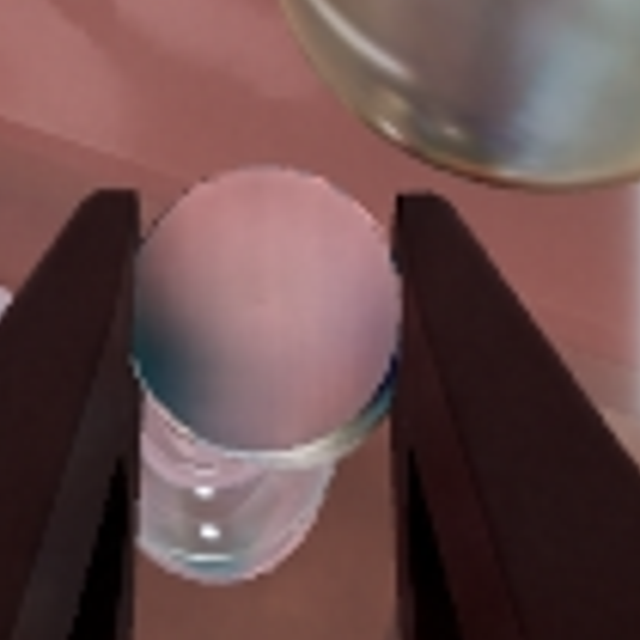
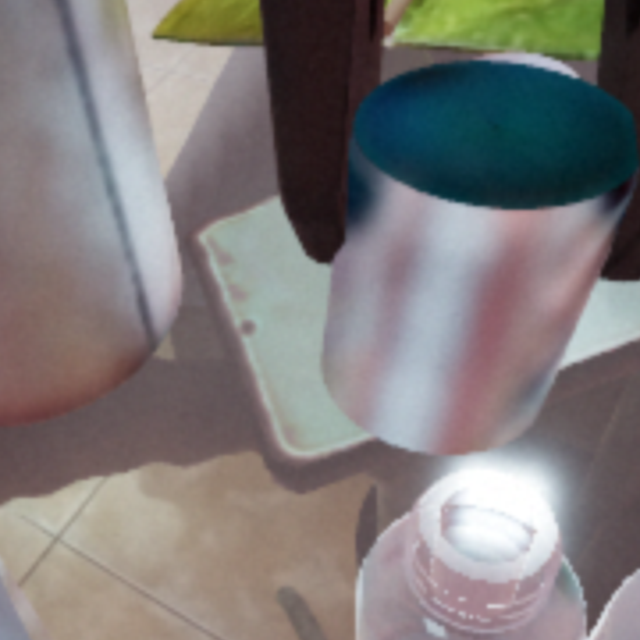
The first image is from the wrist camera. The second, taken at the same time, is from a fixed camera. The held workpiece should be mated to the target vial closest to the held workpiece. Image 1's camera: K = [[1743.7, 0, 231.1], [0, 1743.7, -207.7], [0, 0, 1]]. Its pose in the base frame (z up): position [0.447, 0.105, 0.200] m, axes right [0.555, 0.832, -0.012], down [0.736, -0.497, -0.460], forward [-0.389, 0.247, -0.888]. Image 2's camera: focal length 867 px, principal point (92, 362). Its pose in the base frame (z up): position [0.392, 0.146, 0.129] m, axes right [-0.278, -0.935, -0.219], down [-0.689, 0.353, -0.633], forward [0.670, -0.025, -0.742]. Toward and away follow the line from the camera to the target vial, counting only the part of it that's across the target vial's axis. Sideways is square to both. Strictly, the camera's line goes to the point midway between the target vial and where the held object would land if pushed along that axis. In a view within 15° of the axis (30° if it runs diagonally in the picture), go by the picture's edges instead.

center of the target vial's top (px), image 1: (206, 391)
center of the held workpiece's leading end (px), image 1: (290, 342)
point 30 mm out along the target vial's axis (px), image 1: (195, 320)
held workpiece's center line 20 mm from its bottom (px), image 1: (264, 310)
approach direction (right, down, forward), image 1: [0.01, 0.46, 0.89]
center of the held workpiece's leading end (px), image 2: (429, 370)
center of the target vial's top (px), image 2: (486, 523)
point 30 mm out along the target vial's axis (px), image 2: (537, 308)
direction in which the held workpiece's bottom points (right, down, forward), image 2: [0.10, 0.68, 0.72]
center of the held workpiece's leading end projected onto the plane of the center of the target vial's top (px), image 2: (413, 512)
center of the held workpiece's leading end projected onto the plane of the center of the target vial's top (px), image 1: (285, 391)

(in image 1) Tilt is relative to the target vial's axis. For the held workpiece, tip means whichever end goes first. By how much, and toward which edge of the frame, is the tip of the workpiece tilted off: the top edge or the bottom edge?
5° toward the top edge

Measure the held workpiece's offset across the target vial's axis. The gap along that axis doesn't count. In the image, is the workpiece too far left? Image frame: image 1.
No

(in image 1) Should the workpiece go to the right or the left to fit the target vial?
It should go to the left.

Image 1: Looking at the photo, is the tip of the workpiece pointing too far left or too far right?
It's pointing too far right.

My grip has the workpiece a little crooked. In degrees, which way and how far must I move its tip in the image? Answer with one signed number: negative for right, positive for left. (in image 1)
6°
